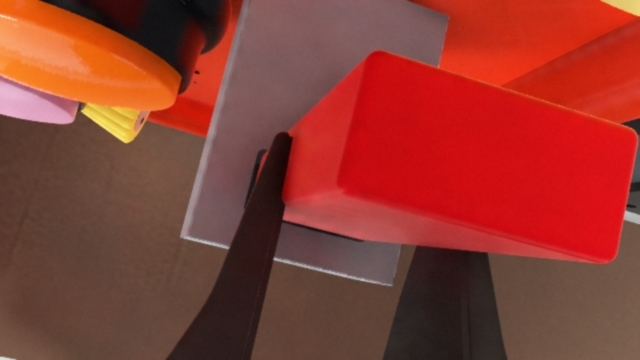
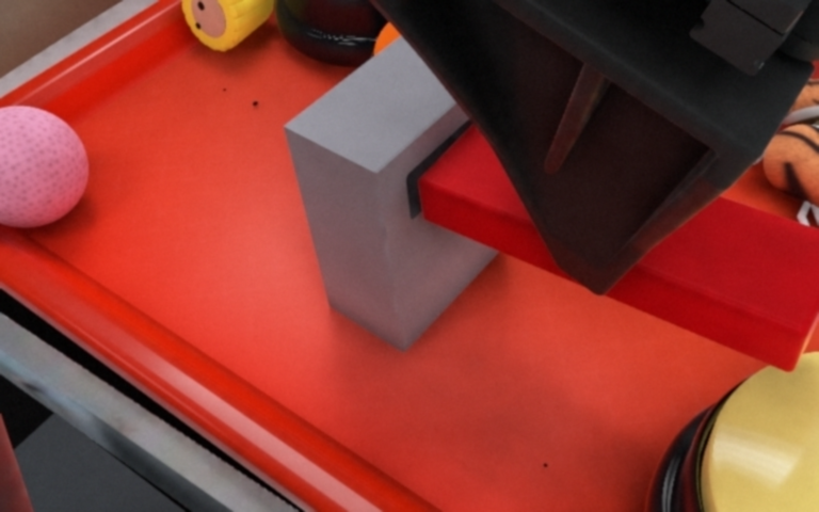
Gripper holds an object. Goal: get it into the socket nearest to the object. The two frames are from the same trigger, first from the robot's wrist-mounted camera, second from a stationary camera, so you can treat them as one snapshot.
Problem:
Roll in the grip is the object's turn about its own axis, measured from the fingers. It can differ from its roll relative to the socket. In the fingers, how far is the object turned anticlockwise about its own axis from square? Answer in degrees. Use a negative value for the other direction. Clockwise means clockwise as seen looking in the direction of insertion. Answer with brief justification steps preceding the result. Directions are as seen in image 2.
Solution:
Across its leading end, its midline runs from [418, 200] to [481, 134]
Square in the fingers, that would run from [418, 202] to [481, 133]
So it's rolled about 2° clockwise
=> -2
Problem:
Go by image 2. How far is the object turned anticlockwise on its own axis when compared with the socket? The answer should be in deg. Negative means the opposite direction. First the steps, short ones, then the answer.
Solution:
Across its leading end, its midline runs from [418, 200] to [481, 134]
Matched to the socket, that would run from [418, 201] to [481, 134]
So it's rolled about 0°
=> 0
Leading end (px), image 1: [314, 197]
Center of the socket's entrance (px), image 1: [312, 196]
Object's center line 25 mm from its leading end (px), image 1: [339, 192]
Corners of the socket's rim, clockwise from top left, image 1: [259, 147], [378, 181], [364, 243], [242, 212]
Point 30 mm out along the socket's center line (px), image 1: [352, 185]
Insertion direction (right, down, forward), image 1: [-0.26, 0.09, 0.96]
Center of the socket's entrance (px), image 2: [445, 164]
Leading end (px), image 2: [451, 166]
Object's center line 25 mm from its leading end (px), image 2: [538, 199]
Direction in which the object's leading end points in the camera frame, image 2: [-0.80, -0.36, 0.47]
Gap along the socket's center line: 1.8 mm
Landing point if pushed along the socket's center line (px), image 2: [445, 164]
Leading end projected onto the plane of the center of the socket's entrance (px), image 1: [312, 197]
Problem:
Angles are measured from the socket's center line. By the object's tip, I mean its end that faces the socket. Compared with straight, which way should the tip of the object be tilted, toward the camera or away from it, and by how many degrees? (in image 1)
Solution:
Toward the camera, 4°
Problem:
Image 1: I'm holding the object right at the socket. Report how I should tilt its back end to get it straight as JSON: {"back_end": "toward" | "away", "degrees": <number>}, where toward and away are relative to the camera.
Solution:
{"back_end": "away", "degrees": 4}
